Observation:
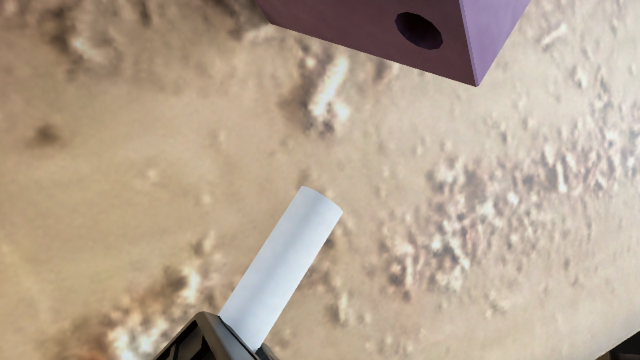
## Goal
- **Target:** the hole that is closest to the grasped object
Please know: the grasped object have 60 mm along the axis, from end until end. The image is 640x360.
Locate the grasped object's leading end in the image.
(321, 200)
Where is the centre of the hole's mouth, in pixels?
(418, 31)
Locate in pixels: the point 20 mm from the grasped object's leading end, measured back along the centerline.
(252, 310)
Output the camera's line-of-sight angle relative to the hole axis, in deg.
60.4°
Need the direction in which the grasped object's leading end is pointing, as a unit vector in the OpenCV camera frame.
[0.53, -0.82, 0.22]
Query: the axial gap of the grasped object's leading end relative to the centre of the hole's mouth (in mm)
34 mm
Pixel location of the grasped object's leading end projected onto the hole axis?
(312, 194)
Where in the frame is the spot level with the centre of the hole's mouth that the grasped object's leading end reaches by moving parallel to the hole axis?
(428, 35)
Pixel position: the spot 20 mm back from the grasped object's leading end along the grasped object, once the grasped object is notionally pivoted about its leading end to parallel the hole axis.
(251, 309)
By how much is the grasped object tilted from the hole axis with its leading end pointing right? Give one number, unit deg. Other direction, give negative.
-0.4
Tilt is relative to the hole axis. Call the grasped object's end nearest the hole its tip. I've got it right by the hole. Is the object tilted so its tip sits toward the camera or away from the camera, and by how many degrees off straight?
Tip away from the camera, 2.1°
